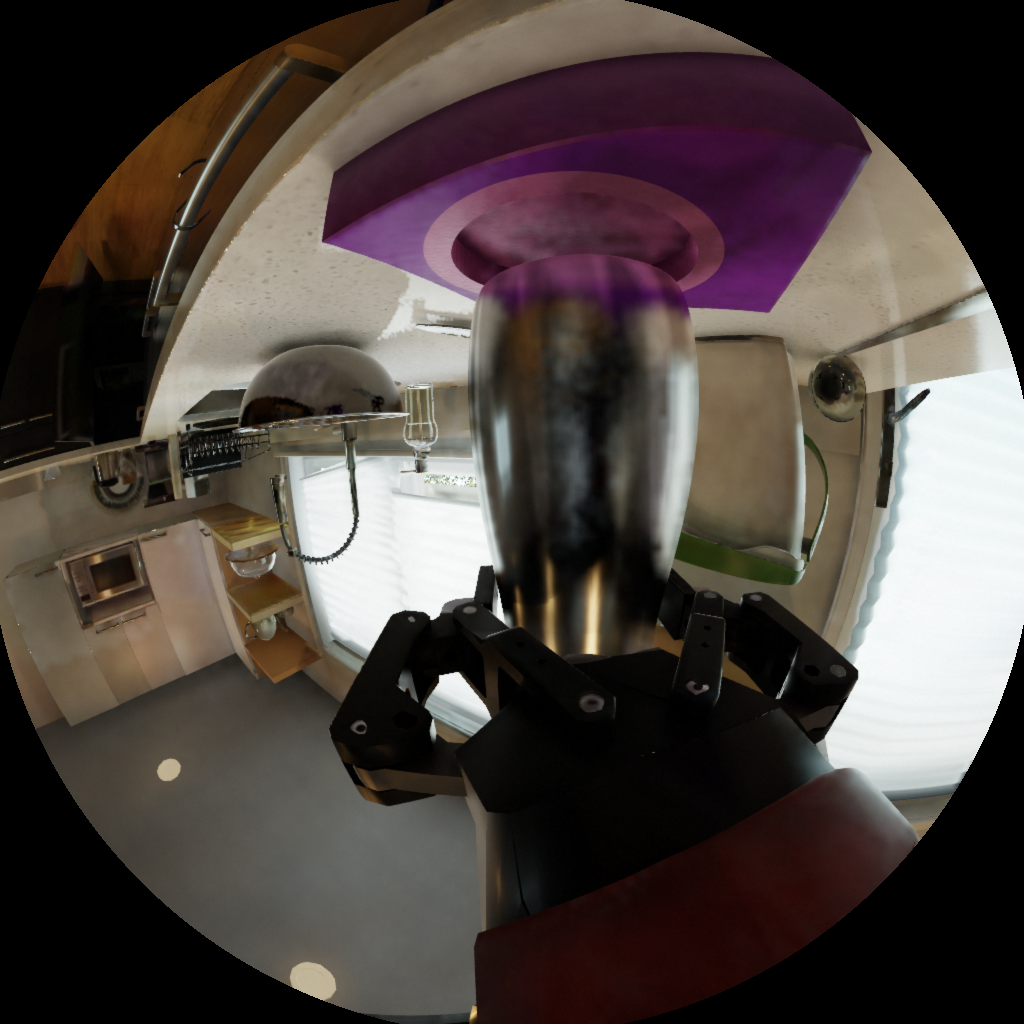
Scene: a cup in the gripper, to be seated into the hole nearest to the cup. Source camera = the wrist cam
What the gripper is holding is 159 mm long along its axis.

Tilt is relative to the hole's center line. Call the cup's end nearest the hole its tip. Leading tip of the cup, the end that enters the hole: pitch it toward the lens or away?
Away

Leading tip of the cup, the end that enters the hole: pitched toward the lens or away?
Toward the lens
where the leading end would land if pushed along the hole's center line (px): (579, 273)

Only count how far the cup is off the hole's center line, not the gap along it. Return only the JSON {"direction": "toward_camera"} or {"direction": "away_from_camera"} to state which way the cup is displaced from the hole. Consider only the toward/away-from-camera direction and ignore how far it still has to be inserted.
{"direction": "away_from_camera"}

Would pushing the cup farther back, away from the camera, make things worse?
Yes
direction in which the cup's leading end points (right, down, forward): [-0.05, -0.96, -0.27]
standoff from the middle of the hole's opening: 8.1 mm
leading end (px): (580, 292)
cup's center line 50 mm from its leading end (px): (587, 418)
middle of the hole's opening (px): (576, 260)

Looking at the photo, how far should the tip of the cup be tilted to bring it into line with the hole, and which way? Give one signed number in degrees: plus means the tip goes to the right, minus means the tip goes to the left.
1.9°

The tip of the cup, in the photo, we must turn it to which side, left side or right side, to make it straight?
right
